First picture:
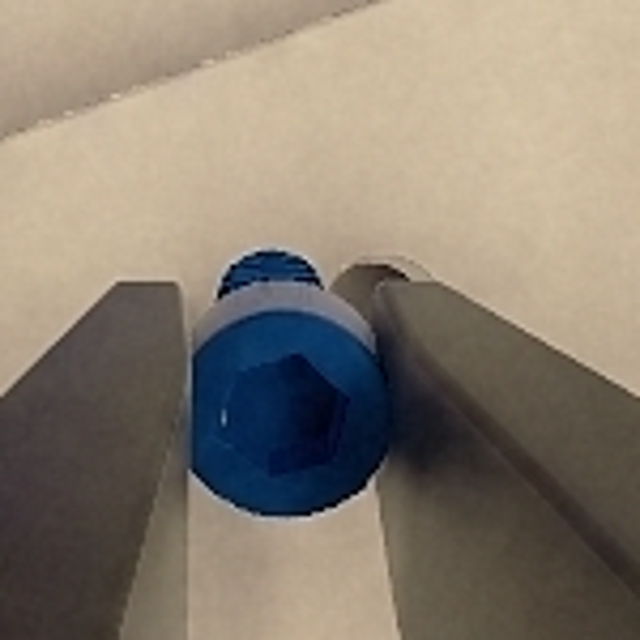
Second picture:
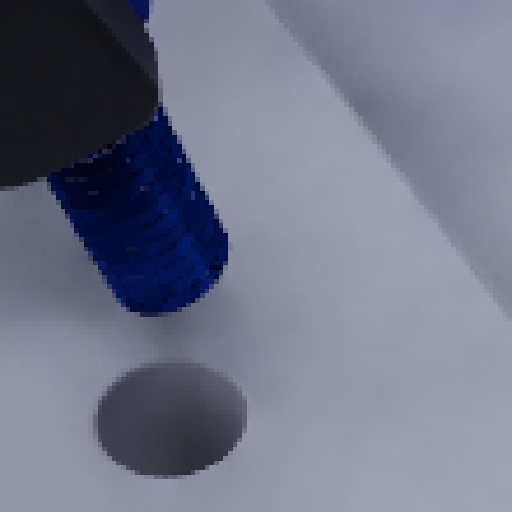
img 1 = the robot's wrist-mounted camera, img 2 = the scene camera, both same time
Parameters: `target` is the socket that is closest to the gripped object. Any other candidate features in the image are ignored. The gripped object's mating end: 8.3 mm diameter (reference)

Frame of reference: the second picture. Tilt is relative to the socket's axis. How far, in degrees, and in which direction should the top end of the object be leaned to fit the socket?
15° to the right
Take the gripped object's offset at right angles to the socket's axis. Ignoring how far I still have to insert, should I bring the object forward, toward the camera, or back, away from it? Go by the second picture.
I should bring it forward.
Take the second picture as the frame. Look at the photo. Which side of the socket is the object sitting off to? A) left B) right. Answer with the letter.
B
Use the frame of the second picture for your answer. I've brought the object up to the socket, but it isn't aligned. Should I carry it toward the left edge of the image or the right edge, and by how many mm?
The left edge, 1 mm
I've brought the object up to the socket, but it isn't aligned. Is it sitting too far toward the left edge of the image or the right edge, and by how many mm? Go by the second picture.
The right edge, 1 mm
